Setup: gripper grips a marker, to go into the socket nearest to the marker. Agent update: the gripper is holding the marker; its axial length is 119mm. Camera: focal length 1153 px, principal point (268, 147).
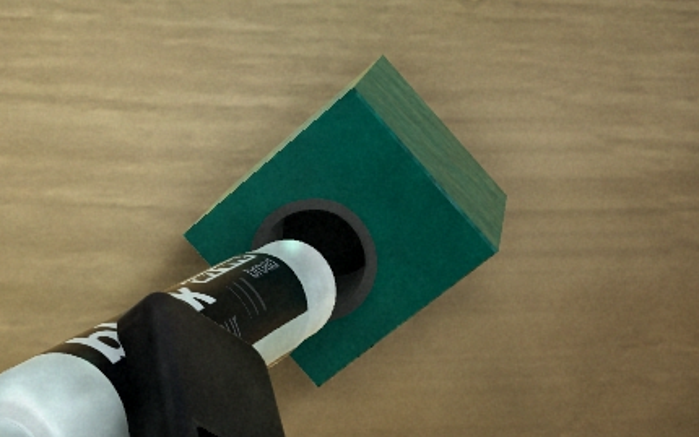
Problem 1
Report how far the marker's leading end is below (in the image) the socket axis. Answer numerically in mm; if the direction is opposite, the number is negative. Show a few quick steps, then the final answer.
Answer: Leading end at (287, 288), socket at (311, 259)
Gap along the axis ≈ 9.8 mm
Pushed straight in, it lands at (298, 270)
Its miss has a component of 11.4 px toward the bottom of the picture
Scale that way ≈ 5.07 px/mm
Offset = 11.4 / 5.07 = 2.2 mm
So: +2.2
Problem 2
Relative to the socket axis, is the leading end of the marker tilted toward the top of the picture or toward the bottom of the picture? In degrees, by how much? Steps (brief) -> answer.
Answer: Leading end at (287, 288)
50 mm back along its center line: (173, 357)
If it were straight, that would be at (206, 416)
The difference has a component of 53.1 px toward the top of the picture
At about 6.67 px/mm, that's 53.1 / 6.67 = 8.0 mm
Its tail end leans asin(8.0 / 50) = 9° that way, so its leading end points toward the bottom of the picture
So: 9 deg down
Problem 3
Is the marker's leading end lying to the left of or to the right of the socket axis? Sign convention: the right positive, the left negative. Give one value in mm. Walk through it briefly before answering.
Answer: Leading end at (287, 288), socket at (311, 259)
Gap along the axis ≈ 9.8 mm
Pushed straight in, it lands at (298, 270)
Its miss has a component of 12.3 px to the left
Scale that way ≈ 5.28 px/mm
Offset = 12.3 / 5.28 = 2.3 mm
So: -2.3
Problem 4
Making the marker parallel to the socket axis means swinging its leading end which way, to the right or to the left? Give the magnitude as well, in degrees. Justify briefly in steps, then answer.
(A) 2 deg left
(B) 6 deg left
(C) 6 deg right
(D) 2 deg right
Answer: Leading end at (287, 288)
50 mm back along its center line: (173, 357)
If it were straight, that would be at (206, 416)
The difference has a component of 33.9 px to the left
At about 6.99 px/mm, that's 33.9 / 6.99 = 4.8 mm
Its tail end leans asin(4.8 / 50) = 6° that way, so its leading end points to the right
So: B
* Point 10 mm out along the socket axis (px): (299, 278)
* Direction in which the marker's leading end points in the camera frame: [0.33, -0.07, 0.94]
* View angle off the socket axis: 23 deg
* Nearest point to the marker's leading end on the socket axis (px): (299, 277)
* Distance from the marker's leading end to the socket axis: 3.2 mm
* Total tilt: 11 deg
